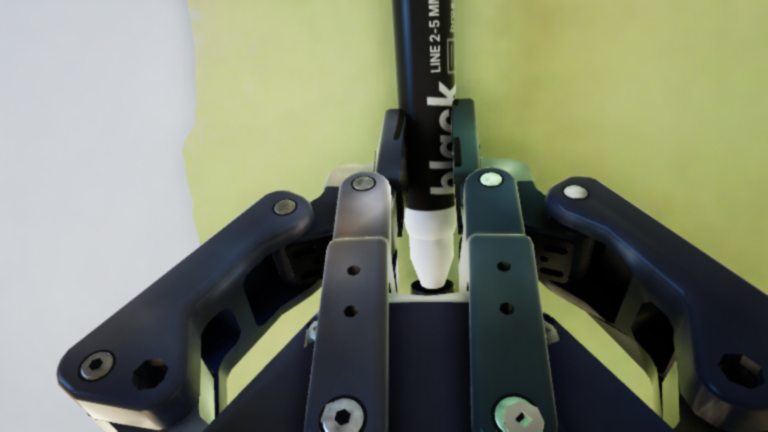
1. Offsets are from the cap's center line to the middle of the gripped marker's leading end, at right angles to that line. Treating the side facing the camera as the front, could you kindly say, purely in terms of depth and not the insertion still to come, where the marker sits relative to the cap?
In front of it
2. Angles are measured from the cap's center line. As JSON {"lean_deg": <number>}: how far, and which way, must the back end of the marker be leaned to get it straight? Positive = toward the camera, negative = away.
{"lean_deg": -4.9}
